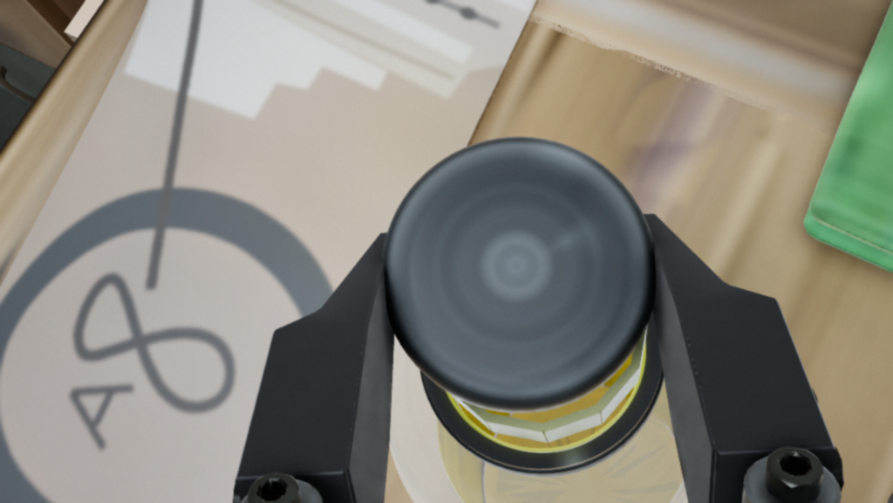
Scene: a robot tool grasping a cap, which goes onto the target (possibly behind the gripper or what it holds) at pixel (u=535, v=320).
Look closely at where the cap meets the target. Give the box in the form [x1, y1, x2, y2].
[290, 63, 730, 503]
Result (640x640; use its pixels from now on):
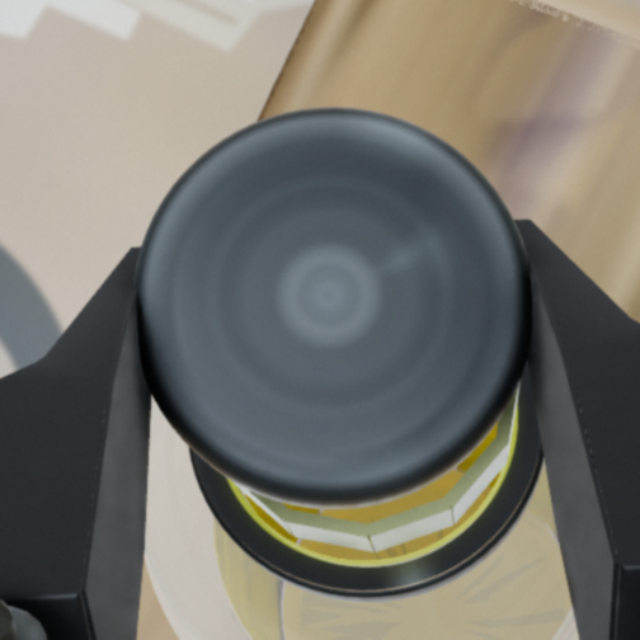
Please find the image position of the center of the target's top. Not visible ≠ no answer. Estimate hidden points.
(357,374)
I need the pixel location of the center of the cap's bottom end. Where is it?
(332,315)
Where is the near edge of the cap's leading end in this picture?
(388,502)
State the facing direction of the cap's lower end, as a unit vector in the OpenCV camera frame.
[0.09, 0.17, 0.98]
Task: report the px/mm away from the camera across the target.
8.9
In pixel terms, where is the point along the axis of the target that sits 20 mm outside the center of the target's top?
(340,317)
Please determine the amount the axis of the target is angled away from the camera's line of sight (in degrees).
16
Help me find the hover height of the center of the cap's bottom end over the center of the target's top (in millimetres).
5
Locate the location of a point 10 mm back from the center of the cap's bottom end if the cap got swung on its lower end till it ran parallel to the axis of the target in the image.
(322,284)
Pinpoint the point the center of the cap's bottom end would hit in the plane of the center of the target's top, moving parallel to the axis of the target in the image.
(337,330)
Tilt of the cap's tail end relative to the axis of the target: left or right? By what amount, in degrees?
1 degree right
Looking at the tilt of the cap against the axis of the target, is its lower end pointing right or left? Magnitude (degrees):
1 degree left
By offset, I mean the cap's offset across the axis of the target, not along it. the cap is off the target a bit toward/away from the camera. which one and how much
away, 5 mm
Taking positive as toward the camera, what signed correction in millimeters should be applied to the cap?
+5 mm
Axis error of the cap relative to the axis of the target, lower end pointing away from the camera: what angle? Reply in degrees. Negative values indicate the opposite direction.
10
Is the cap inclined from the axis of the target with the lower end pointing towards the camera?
no
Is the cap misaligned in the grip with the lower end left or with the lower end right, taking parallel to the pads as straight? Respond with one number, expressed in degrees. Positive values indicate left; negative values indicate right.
0
